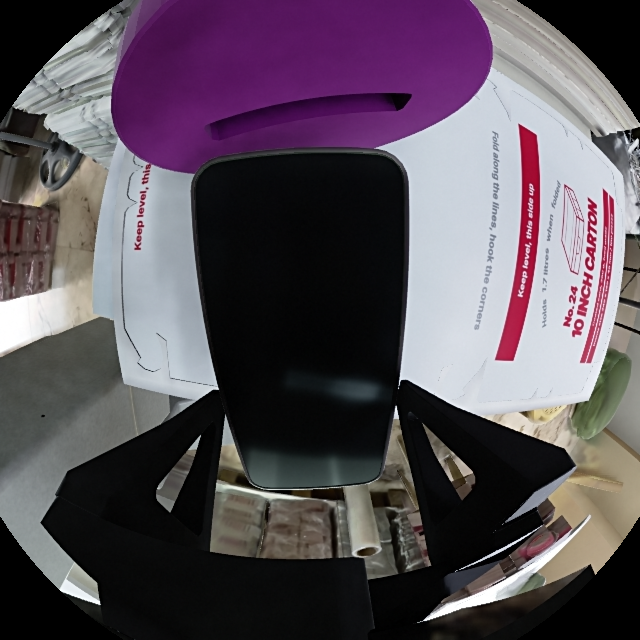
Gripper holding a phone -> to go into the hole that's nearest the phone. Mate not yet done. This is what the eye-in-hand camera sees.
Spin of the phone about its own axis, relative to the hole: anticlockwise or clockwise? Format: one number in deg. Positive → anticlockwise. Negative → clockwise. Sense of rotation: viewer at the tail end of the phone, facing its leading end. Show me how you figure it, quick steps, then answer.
Across its leading end, its midline runs from (209, 160) to (388, 152)
Matched to the hole, that would run from (208, 159) to (387, 152)
So it's rolled about 1° anticlockwise
=> 1
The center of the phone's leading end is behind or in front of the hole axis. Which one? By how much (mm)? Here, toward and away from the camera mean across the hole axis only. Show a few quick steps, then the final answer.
Leading end at (297, 150), hole at (310, 108)
Gap along the axis ≈ 21.6 mm
Pushed straight in, it lands at (286, 104)
Its miss has a component of 9.7 px toward the viewer
Scale that way ≈ 1.22 px/mm
Offset = 9.7 / 1.22 = 8.0 mm
=> in front, 8.0 mm
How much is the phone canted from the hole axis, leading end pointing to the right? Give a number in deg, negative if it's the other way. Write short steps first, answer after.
Leading end at (297, 150)
50 mm back along its center line: (302, 282)
If it were straight, that would be at (327, 280)
The difference has a component of 25.7 px to the left
At about 2.73 px/mm, that's 25.7 / 2.73 = 9.4 mm
Its tail end leans asin(9.4 / 50) = 11° that way, so its leading end points to the right
=> 11
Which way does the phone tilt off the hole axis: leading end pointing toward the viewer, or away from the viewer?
toward
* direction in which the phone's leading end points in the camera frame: [-0.03, -0.94, -0.33]
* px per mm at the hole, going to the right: 2.5
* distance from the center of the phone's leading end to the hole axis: 11.8 mm
